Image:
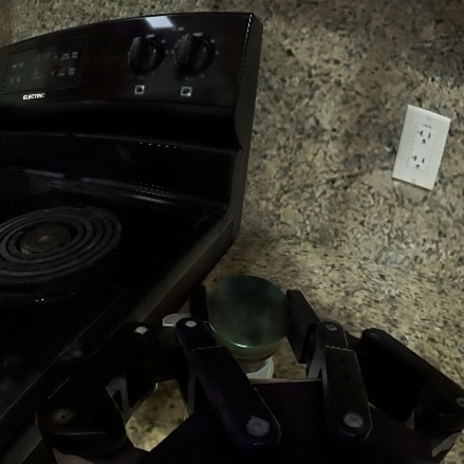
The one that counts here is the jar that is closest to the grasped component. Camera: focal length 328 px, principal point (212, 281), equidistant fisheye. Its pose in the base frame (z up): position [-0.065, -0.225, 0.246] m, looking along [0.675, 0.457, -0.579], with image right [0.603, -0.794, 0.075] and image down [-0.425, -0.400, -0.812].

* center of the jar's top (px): (239, 349)
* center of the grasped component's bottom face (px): (243, 325)
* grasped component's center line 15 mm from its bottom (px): (248, 309)
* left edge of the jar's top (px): (204, 342)
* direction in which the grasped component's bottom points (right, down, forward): [-0.09, 0.65, 0.76]
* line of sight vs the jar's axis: 43°
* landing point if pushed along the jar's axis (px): (239, 348)
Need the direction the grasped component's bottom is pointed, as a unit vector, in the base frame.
[0.19, 0.16, -0.97]
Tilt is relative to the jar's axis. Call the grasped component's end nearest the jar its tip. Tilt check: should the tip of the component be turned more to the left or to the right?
right
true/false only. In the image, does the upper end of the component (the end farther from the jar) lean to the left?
false
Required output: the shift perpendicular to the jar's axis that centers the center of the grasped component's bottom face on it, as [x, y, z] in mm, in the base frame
[-0.3, 0.0, 0.0]
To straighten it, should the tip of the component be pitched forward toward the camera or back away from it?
The tip should be pitched forward toward the camera.
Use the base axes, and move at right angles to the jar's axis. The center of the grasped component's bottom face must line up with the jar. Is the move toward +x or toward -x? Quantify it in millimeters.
-x, 0.3 mm
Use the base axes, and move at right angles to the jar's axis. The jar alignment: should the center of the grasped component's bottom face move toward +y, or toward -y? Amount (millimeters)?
0.0 mm
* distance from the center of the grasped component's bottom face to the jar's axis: 0.3 mm
